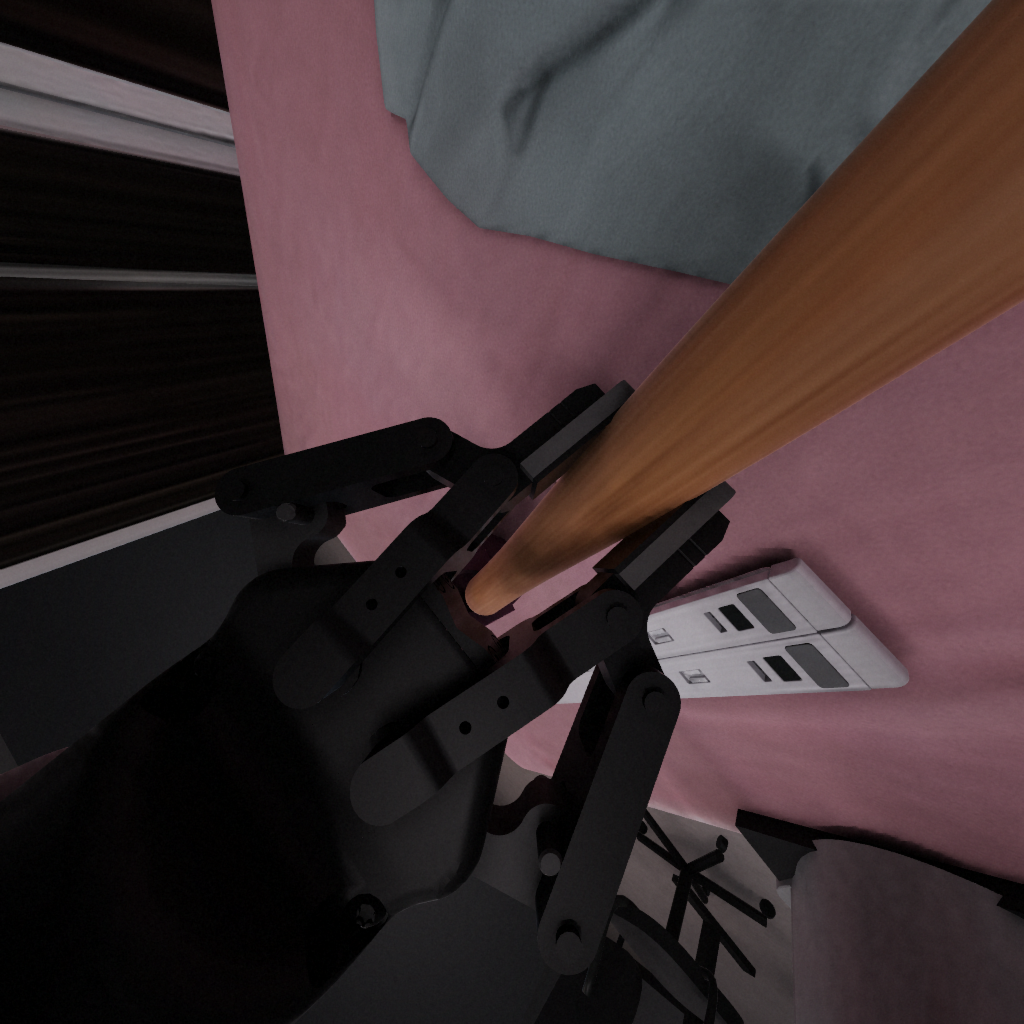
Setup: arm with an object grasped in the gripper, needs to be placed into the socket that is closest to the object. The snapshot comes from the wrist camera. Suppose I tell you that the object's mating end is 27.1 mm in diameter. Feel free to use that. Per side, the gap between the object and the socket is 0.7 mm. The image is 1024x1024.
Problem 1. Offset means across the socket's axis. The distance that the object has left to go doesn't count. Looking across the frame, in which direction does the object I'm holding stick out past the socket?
To the right.

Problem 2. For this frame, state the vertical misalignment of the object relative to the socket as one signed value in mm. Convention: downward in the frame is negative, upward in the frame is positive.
-3.5 mm

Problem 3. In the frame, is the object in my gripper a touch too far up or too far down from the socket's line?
down

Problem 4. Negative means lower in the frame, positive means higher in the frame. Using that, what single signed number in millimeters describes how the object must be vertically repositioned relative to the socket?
+3.5 mm

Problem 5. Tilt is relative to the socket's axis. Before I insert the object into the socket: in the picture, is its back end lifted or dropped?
Lifted

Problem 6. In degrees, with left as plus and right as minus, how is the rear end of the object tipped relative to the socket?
-5°
